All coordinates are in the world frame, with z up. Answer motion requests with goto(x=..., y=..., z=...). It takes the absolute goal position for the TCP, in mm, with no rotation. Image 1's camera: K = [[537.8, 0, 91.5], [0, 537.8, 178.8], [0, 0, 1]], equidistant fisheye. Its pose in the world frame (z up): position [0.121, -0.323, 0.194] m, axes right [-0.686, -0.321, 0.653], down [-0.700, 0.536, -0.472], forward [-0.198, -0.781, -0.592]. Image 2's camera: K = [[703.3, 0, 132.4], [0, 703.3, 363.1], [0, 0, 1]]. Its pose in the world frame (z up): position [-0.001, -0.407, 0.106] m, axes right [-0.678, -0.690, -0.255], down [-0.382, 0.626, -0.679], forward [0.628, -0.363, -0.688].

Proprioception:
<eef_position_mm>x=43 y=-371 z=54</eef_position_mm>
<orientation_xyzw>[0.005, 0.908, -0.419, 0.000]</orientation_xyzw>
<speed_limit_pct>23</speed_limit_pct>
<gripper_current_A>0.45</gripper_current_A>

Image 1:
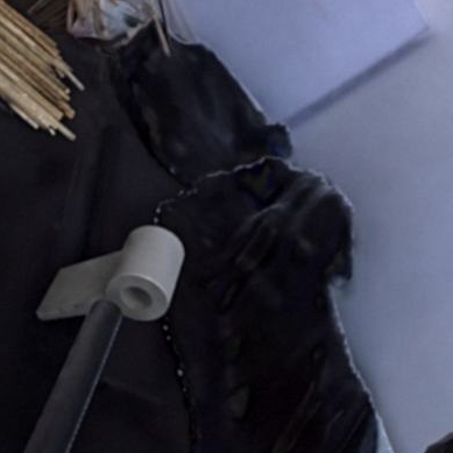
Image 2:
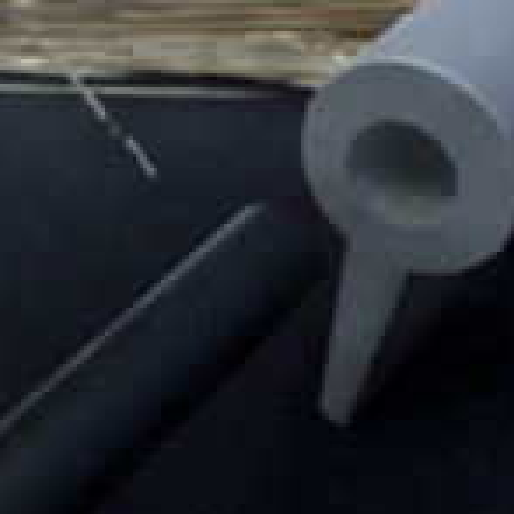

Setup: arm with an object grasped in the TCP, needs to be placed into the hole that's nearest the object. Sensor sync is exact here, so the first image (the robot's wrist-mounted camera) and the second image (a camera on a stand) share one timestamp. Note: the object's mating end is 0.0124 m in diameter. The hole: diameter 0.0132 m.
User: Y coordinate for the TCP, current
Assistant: -371
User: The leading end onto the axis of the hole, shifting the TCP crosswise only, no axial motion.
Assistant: goto(x=35, y=-371, z=59)
